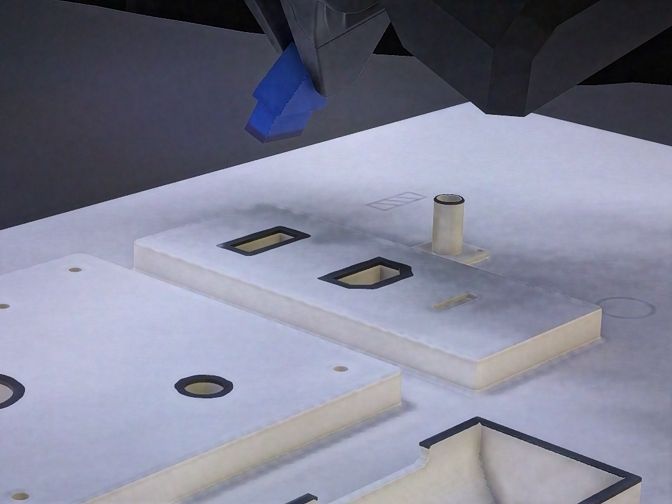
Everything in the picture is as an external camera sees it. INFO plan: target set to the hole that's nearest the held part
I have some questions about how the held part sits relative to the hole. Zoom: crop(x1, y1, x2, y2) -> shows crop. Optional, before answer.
crop(150, 30, 400, 280)
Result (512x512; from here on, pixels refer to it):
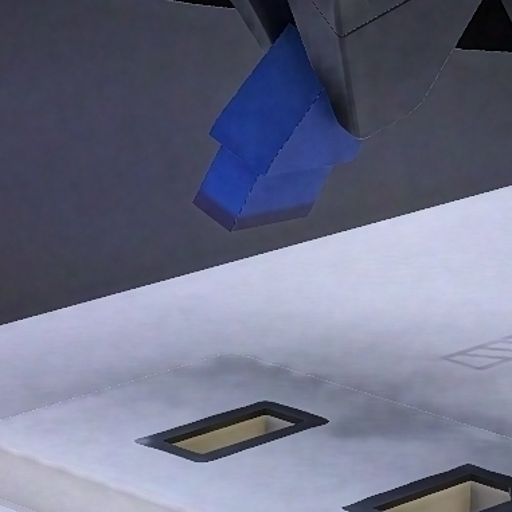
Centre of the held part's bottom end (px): [250, 210]
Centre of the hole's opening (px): [234, 430]
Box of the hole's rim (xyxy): [160, 407, 307, 454]
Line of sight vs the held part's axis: 68.0°
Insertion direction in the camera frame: [-0.02, 0.94, 0.33]
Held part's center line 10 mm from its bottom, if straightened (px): [251, 134]
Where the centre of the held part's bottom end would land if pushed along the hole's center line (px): [247, 419]

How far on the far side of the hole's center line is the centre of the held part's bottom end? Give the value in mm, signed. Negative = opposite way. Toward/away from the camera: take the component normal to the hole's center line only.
4.5

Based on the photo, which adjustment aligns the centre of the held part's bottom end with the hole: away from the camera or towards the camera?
Towards

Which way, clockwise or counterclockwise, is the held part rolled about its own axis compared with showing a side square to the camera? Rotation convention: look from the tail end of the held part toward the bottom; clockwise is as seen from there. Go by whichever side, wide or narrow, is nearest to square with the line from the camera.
Clockwise

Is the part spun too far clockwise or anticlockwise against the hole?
anticlockwise

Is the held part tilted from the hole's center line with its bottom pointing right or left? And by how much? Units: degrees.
24.0° left

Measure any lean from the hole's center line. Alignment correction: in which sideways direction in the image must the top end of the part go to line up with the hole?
Left

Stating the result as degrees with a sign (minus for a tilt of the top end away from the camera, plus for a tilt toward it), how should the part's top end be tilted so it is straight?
-8.6°

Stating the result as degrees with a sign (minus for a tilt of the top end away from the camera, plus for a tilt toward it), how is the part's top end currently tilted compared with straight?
+8.6°
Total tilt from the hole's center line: 25.4°
